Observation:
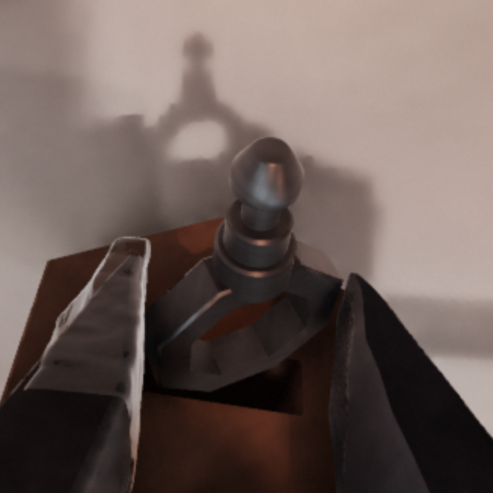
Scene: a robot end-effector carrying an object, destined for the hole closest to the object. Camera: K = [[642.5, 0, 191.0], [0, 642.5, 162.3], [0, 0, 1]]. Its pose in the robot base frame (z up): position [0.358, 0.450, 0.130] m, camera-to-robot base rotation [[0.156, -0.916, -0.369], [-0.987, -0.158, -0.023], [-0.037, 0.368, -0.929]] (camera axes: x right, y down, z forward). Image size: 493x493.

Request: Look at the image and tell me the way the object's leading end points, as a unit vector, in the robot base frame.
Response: [-0.90, -0.10, -0.42]
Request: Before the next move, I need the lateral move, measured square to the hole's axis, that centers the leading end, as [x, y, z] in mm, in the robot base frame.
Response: [0.9, 2.0, -2.6]
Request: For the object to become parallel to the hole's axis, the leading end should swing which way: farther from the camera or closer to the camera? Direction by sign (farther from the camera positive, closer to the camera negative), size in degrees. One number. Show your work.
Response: If it were straight, the object would be seen about 33° from end-on
It's seen about 27° from end-on
Its rear end leans 33 - 27 = 6° closer to the camera, so its leading end points farther from the camera
Answer: -6
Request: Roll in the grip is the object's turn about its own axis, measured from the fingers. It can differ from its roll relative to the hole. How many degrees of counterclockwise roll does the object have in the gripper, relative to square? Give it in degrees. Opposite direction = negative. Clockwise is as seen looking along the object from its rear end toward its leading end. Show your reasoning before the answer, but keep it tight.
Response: Across its leading end, its midline runs from (189, 380) to (278, 346)
Square in the fingers, that would run from (186, 359) to (283, 367)
So it's rolled about 26° counterclockwise
Answer: 26
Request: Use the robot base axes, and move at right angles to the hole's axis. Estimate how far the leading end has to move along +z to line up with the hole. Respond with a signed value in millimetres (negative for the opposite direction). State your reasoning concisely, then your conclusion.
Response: Move right ≈ -2.5 mm, along [-0.07, -0.98, 0.20]
Move farther from the camera ≈ 2.2 mm, along [0.32, -0.21, -0.92]
z: -2.5 × 0.2 + 2.2 × -0.92 = -2.5 mm
Answer: -2.5
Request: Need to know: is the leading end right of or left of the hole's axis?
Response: Right
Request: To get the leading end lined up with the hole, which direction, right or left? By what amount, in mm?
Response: Left, 2.5 mm
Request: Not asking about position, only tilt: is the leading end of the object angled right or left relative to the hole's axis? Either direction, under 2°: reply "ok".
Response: Right
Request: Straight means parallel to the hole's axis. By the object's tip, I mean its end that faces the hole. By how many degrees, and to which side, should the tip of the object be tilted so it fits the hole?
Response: 4° to the left
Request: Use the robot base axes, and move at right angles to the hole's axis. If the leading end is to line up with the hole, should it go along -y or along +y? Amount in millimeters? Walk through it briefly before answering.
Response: Move right ≈ -2.5 mm, along [-0.07, -0.98, 0.20]
Move farther from the camera ≈ 2.2 mm, along [0.32, -0.21, -0.92]
y: -2.5 × -0.98 + 2.2 × -0.21 = 2.0 mm
Answer: +y, 2.0 mm
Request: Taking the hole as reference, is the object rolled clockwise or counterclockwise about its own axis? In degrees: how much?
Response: Counterclockwise, 28°
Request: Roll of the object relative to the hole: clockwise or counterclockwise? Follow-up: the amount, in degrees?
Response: Counterclockwise, 28°
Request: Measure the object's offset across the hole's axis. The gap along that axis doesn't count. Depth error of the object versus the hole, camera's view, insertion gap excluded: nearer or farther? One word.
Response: nearer
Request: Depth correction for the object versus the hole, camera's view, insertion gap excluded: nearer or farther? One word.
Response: farther
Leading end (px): (235, 363)
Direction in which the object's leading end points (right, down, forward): [-0.03, 0.69, 0.72]
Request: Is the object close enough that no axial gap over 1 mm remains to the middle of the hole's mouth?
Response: No
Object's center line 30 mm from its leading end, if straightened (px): (295, 182)
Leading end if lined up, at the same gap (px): (219, 341)
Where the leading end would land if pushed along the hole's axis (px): (224, 394)
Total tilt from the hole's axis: 8°
